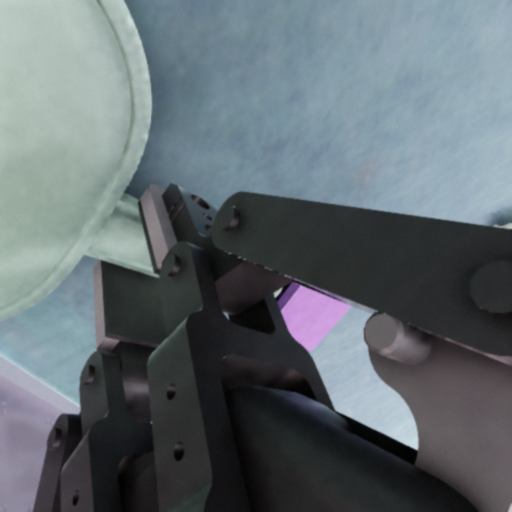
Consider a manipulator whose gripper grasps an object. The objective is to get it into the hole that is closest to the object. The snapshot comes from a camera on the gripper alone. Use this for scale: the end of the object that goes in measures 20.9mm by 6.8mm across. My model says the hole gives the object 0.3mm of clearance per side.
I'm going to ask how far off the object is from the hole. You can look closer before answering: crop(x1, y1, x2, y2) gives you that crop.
crop(220, 240, 320, 340)
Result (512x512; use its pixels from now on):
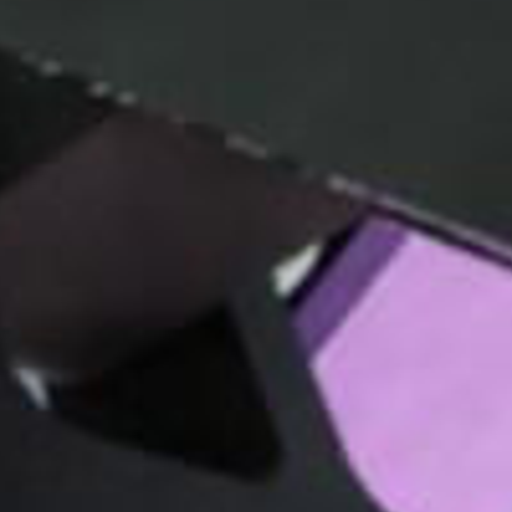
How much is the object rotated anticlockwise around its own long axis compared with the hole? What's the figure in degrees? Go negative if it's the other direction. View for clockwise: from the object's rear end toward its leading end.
0
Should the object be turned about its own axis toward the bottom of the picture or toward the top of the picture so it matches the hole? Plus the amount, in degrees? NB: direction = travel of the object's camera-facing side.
0 deg
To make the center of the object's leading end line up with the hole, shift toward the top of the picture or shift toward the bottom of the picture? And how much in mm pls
0.2 mm down
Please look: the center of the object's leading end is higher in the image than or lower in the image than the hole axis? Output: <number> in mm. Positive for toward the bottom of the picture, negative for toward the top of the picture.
-0.2
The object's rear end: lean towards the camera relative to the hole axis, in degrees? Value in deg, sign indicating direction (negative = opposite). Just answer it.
+3
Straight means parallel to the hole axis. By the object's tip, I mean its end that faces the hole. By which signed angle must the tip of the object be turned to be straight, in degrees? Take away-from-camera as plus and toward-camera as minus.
-3°
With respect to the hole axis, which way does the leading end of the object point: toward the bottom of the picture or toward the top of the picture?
Down
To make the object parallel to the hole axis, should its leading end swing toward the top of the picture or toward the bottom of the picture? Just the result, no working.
Up
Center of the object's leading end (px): (282, 261)
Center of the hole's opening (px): (290, 264)
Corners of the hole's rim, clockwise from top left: (340, 142), (380, 202), (241, 384), (207, 322)
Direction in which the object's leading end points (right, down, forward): [0.70, 0.33, 0.63]
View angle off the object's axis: 46 deg
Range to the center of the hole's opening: 16.6 cm
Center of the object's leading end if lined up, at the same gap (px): (278, 262)
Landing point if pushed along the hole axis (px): (294, 263)
